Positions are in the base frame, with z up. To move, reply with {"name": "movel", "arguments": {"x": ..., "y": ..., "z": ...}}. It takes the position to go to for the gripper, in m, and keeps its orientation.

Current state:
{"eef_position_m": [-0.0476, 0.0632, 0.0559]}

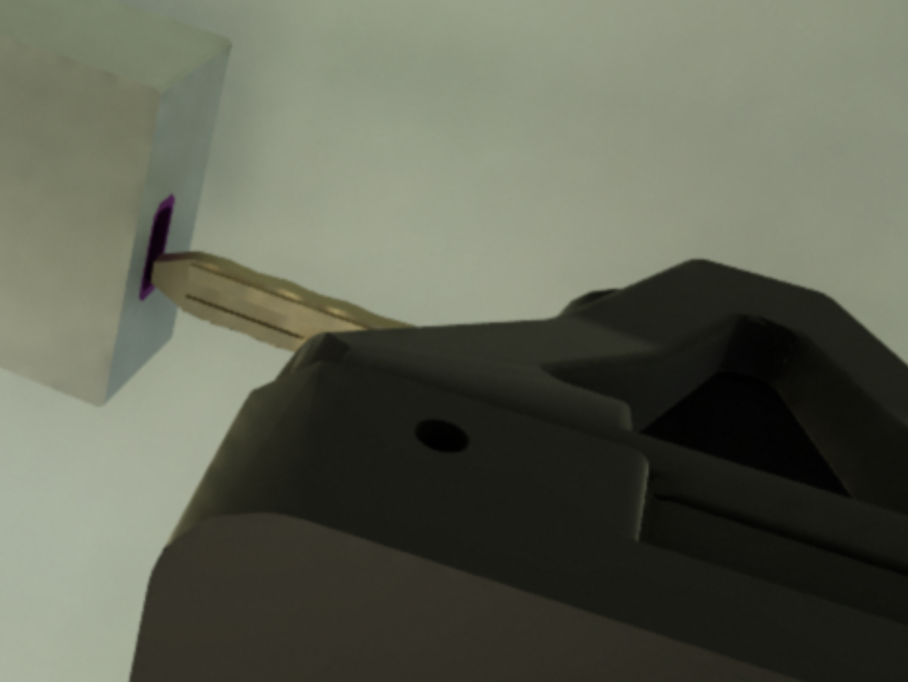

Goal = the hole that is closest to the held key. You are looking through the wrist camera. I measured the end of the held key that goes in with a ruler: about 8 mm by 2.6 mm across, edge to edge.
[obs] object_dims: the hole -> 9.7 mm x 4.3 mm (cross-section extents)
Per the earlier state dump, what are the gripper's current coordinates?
[-0.0476, 0.0632, 0.0559]
